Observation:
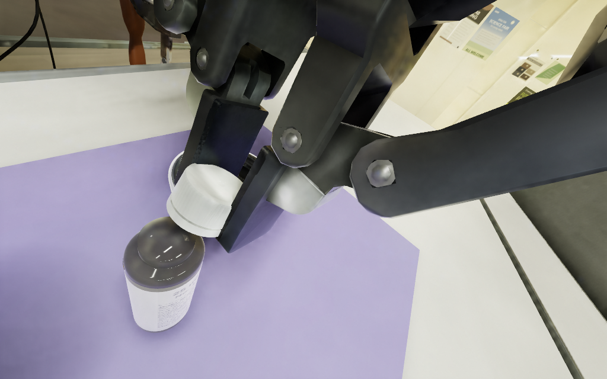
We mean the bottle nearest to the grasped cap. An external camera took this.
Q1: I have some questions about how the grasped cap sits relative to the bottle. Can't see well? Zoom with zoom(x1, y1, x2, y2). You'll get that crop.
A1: zoom(100, 150, 290, 340)
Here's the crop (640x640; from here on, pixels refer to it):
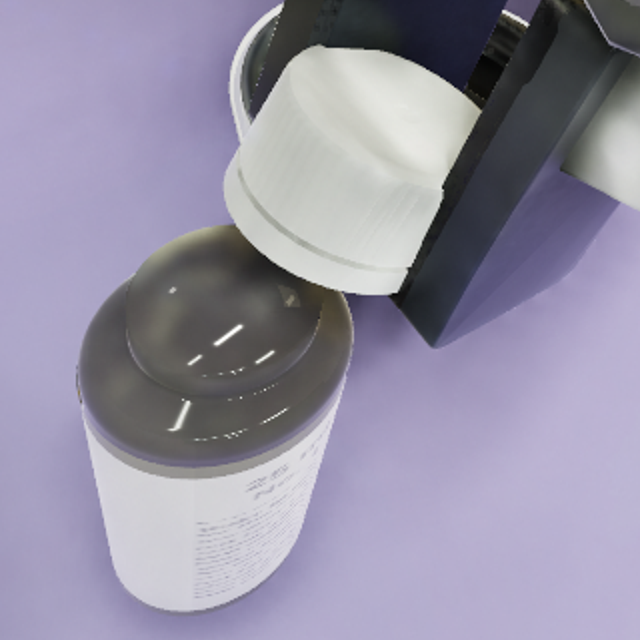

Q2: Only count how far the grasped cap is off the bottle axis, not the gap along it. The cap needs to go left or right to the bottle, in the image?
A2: Left

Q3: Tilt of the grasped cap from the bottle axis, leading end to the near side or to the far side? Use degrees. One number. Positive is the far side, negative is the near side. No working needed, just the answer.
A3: -12.4

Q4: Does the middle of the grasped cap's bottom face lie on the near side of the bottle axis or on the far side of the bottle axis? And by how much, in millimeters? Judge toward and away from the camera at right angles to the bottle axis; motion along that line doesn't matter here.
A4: 5 mm to the far side

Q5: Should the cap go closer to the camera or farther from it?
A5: Closer

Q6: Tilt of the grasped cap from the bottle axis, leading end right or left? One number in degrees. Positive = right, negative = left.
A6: -16.2

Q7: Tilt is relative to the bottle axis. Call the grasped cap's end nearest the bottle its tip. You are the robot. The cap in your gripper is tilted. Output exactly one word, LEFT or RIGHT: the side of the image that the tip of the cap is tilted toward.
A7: LEFT
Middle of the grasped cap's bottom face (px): (343, 212)
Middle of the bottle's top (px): (231, 292)
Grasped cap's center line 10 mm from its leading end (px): (390, 138)
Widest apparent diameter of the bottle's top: 200 px
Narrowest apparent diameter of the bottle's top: 144 px
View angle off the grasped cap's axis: 52.4°
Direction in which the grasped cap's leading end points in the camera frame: [-0.60, 0.74, 0.32]
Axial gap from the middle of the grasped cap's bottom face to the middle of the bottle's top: 7 mm
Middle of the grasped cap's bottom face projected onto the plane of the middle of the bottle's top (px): (334, 252)
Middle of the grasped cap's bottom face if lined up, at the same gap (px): (234, 251)
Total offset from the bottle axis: 10 mm
